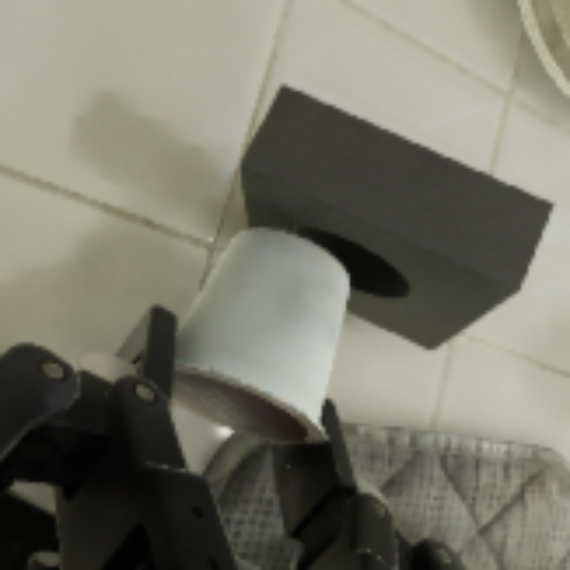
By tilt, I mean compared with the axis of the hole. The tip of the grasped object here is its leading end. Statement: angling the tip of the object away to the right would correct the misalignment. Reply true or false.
true
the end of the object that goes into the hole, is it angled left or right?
left
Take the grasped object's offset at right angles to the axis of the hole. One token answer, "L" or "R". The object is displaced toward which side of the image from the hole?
L
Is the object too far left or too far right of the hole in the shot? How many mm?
Left, 13.6 mm
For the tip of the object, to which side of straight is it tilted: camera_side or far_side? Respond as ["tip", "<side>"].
["tip", "far_side"]
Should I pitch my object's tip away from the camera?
No.
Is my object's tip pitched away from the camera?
Yes.
